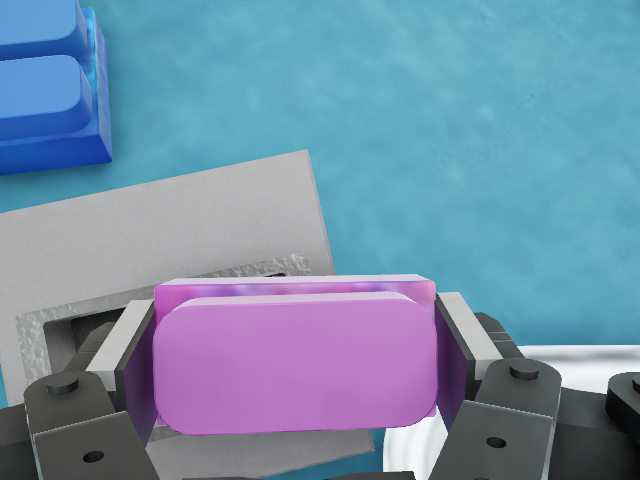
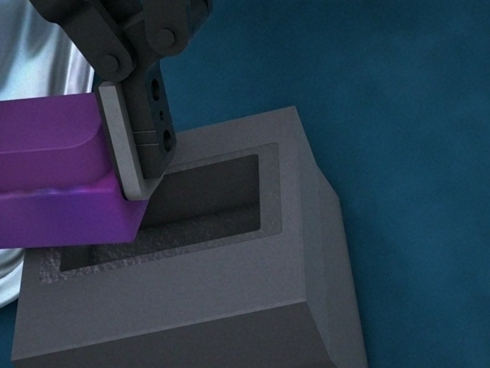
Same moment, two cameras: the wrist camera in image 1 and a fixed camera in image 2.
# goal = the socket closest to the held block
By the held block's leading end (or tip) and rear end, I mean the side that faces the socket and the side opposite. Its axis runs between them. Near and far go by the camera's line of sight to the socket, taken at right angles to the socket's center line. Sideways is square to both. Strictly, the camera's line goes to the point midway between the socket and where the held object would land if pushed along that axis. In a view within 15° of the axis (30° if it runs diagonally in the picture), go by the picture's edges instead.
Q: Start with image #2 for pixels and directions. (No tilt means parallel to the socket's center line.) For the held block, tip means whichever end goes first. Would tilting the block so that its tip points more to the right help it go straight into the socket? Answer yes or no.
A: yes

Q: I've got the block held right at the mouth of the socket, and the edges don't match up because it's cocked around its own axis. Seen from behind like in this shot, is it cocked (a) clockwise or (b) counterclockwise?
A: a

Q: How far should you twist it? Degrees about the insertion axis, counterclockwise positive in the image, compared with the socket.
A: +11

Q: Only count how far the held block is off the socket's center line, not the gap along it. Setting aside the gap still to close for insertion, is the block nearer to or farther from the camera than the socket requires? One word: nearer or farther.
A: farther

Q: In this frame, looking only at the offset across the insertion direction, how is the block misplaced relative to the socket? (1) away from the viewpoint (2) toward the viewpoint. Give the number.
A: 1

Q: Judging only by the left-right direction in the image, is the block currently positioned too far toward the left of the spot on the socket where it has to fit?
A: Yes

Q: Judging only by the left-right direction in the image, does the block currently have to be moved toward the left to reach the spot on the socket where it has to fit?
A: No

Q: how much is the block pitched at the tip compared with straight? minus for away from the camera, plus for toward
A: +4°

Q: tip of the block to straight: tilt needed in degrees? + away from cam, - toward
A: +4°

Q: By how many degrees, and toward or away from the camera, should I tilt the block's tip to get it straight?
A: 4 degrees, away from the camera.
